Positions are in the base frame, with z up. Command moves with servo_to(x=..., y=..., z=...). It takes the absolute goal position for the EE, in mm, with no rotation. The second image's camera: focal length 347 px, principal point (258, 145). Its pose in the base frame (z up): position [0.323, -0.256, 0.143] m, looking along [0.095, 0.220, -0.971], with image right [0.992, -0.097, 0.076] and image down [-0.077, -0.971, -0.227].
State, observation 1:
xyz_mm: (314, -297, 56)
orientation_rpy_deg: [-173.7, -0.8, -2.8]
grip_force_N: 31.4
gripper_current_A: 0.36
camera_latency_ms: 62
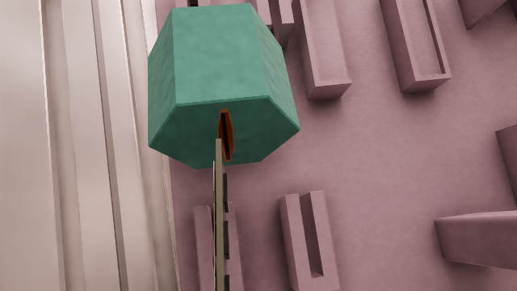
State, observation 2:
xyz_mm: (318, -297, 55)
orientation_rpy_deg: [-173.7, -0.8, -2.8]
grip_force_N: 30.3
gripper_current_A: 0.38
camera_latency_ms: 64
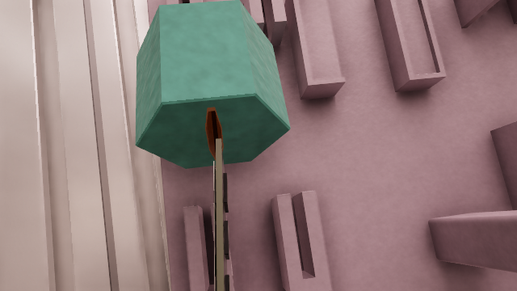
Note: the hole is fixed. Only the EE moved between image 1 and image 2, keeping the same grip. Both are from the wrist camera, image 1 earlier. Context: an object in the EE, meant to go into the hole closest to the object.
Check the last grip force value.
30.3 N
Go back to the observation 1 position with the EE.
servo_to(x=314, y=-297, z=56)
